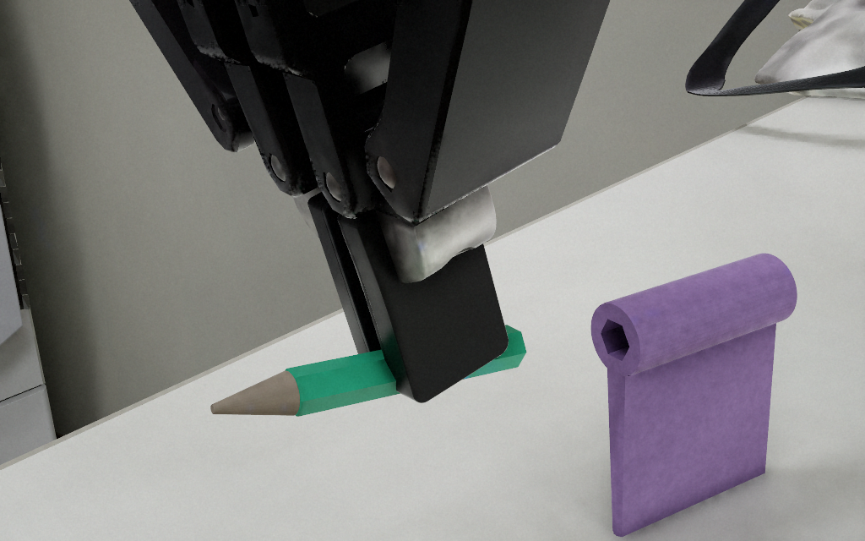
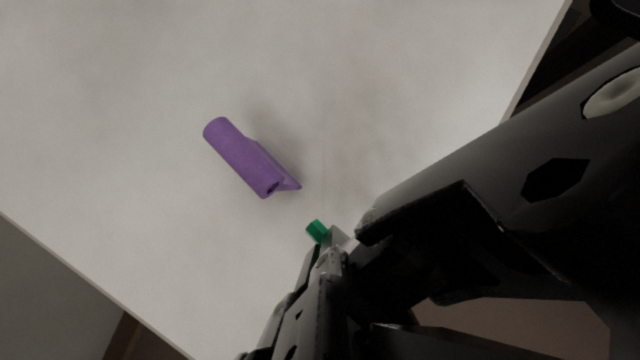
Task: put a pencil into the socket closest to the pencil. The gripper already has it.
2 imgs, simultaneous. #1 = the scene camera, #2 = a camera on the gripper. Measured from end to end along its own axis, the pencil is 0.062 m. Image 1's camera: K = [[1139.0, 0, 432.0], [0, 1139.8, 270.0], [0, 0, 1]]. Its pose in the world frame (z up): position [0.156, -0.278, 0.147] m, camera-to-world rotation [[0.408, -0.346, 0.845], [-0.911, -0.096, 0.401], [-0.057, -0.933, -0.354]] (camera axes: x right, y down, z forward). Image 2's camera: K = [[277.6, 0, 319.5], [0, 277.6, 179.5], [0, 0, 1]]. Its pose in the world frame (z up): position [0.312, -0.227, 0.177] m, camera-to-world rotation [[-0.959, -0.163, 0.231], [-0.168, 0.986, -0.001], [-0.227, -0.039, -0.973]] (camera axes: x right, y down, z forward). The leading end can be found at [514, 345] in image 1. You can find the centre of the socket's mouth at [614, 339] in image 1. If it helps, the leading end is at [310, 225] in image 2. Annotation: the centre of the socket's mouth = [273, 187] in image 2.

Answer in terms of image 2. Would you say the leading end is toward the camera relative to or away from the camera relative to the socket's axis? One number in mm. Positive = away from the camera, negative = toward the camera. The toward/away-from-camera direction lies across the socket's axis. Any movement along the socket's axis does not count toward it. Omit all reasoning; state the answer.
-8

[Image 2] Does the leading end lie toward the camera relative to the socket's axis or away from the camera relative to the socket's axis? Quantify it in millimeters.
toward, 8 mm

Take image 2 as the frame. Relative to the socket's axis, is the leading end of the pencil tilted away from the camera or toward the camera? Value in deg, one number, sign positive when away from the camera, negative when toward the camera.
+7

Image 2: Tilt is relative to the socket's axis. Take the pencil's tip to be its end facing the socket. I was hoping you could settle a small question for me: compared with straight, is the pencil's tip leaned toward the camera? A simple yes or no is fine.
No

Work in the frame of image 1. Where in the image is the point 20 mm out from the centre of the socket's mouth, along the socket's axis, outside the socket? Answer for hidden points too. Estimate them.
[537, 366]

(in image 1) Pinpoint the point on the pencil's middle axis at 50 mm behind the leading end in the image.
[279, 395]

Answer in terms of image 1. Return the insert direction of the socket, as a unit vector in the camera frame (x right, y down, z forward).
[0.85, -0.23, 0.48]

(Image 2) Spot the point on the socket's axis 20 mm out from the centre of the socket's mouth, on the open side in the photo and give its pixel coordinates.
[300, 216]

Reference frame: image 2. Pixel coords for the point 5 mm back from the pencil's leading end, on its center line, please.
[318, 232]

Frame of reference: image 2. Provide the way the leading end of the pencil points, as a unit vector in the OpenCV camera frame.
[-0.69, -0.65, 0.31]

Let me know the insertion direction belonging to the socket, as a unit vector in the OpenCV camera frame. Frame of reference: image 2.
[-0.70, -0.69, 0.19]

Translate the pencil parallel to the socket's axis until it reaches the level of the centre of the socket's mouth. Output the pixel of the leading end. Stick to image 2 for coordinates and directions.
[270, 183]

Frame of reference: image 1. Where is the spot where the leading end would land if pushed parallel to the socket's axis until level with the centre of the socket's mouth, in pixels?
[623, 310]
